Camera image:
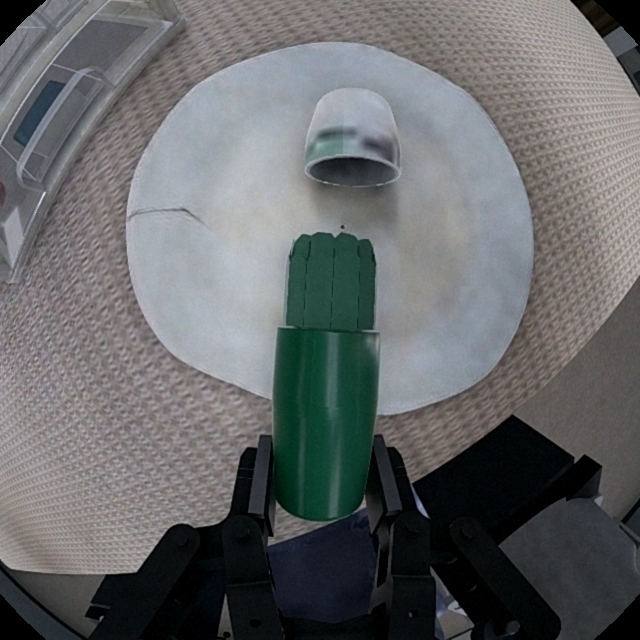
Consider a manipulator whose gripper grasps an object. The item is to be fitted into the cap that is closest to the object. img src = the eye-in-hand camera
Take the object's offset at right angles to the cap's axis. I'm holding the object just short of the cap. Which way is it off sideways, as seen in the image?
Left.

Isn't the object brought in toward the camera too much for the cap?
Yes

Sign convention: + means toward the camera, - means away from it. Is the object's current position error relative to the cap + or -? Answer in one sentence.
The error is +.

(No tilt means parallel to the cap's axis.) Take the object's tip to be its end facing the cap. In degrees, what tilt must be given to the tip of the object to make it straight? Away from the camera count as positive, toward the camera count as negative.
-9.9°

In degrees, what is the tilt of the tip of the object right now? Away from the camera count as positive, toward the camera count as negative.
+9.9°
